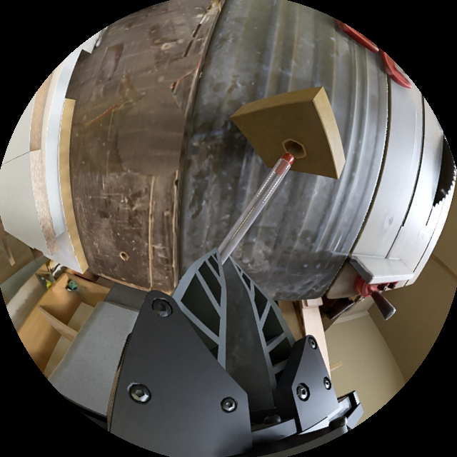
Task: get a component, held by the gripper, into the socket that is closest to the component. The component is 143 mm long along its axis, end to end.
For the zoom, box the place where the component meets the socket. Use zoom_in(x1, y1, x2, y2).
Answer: zoom_in(240, 110, 340, 210)
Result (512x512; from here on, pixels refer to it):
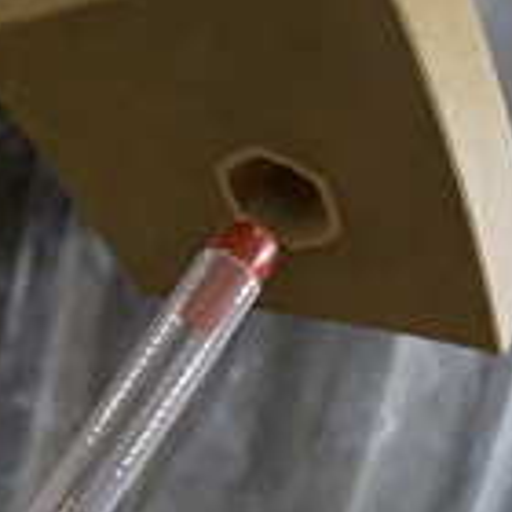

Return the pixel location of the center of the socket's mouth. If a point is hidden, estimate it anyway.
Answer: (277, 199)

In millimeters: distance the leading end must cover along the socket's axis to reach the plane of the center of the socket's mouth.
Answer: 7.7 mm

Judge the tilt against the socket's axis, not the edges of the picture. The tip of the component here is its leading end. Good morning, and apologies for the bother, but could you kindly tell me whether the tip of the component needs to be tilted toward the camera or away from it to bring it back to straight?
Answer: Away

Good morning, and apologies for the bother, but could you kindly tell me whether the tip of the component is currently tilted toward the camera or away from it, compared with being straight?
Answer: Toward

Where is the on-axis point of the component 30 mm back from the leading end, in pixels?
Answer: (111, 445)

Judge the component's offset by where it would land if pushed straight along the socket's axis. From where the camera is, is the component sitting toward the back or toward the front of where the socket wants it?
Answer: front

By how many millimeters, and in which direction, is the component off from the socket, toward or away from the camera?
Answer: 2.3 mm toward the camera

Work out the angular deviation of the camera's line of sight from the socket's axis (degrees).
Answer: 50.8 degrees

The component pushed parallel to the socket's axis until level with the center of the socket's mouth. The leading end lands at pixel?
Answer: (283, 189)

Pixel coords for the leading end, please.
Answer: (256, 231)

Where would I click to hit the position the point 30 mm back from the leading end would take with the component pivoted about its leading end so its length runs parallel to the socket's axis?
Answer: (121, 435)

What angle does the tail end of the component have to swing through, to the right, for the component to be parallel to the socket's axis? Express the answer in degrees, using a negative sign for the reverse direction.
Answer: 0.4

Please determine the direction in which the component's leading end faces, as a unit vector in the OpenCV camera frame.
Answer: [0.56, -0.81, -0.16]
